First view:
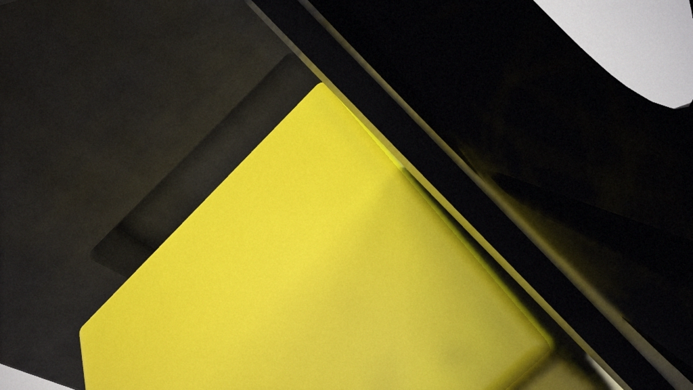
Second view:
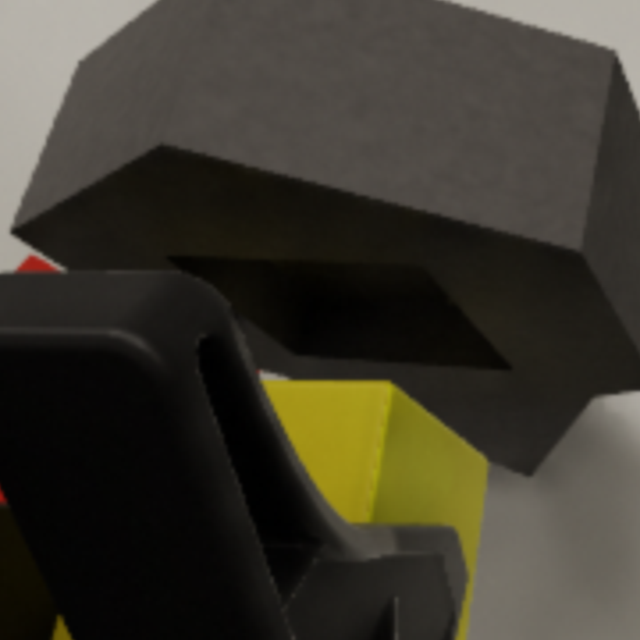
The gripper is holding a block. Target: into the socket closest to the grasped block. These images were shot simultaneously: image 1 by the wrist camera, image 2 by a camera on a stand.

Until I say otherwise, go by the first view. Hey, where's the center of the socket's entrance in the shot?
(285, 226)
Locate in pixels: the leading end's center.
(306, 278)
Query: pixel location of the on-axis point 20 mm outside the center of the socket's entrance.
(315, 298)
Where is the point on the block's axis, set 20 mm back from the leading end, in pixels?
(356, 371)
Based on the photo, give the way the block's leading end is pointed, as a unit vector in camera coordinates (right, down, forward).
[-0.38, -0.54, 0.75]
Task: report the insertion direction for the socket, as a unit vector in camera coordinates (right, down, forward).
[-0.32, -0.57, 0.75]
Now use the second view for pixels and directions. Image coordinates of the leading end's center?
(318, 420)
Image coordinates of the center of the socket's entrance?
(349, 316)
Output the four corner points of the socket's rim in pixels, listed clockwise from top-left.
(161, 254), (421, 265), (515, 371), (295, 355)
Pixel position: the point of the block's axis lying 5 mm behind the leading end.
(313, 447)
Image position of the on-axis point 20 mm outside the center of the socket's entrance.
(324, 415)
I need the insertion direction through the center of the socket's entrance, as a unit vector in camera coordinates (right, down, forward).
[0.16, -0.90, 0.41]
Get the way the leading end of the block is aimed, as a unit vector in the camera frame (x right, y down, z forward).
[0.09, -0.91, 0.41]
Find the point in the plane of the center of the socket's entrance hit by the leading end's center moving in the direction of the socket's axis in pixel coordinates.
(349, 302)
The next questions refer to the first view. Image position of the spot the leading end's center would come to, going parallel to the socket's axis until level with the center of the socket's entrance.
(272, 195)
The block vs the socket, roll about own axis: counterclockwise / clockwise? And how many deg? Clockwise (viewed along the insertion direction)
Clockwise, 1°
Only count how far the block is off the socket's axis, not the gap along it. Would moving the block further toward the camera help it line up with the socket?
No
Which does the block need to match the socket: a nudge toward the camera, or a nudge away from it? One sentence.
It needs a nudge away from the camera.
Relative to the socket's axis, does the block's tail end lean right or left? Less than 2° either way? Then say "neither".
Right
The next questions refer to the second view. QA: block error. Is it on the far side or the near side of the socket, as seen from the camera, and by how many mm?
Near side, 8.4 mm
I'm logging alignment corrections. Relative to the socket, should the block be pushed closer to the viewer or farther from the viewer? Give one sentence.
It should be pushed farther from the viewer.
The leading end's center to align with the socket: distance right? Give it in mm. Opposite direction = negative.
0.7
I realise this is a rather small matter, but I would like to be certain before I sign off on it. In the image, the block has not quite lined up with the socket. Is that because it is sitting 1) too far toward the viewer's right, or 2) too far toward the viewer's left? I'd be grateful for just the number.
2
